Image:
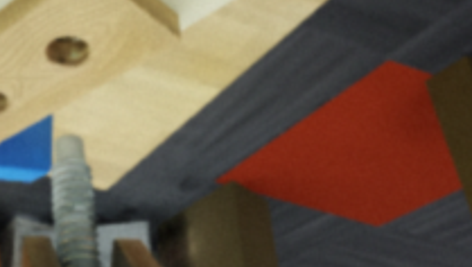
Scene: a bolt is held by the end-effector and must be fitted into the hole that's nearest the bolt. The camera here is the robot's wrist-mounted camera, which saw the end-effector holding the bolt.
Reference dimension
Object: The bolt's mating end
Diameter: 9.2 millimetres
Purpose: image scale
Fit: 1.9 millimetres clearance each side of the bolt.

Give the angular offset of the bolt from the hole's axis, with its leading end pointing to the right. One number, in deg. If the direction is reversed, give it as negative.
-5

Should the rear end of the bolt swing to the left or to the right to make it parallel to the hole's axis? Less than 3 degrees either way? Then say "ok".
Left

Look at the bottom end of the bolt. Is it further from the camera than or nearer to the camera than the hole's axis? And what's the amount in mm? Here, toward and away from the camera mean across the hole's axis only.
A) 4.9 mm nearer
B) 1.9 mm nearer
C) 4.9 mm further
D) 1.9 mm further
C

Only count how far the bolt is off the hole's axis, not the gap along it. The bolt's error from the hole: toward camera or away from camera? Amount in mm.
Away from camera, 4.9 mm.
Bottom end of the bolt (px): (68, 141)
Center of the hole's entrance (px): (67, 52)
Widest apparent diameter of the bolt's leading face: 30 px
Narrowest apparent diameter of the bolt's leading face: 15 px
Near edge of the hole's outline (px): (67, 37)
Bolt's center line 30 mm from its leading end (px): (76, 240)
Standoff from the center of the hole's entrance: 28.6 mm
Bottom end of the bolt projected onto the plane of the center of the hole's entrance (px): (69, 62)
